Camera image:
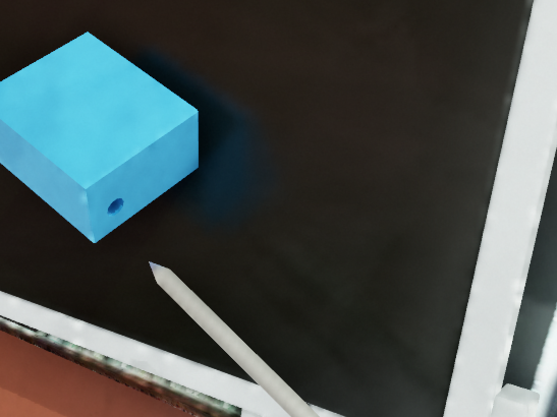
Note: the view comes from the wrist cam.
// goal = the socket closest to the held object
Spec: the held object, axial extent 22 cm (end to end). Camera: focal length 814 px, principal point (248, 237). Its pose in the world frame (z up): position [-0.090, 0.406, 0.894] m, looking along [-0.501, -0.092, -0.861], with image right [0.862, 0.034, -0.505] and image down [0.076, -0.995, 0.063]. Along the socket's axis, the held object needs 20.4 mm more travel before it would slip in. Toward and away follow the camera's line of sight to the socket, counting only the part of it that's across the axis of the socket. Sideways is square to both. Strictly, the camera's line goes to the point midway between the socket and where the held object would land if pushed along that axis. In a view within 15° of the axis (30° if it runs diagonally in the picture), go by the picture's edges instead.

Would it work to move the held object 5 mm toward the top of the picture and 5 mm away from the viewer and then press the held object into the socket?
Not yet. Swing the held object's back end 4° toward the top of the picture, pivoting on its leading end. Then make that move, and slide it straight in.
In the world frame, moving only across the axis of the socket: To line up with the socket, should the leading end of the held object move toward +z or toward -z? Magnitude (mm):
-z, 7 mm
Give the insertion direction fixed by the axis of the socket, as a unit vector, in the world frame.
[-0.87, 0.50, 0.00]
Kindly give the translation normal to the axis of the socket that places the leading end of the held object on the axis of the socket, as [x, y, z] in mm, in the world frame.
[1.3, 2.3, -6.5]
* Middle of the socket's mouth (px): (115, 207)
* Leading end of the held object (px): (148, 261)
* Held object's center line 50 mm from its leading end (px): (288, 400)
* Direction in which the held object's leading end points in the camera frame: [-0.69, -0.63, 0.37]
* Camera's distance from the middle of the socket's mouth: 22.1 cm
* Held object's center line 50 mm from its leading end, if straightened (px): (298, 387)
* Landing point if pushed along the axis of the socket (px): (95, 216)
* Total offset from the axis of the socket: 7 mm
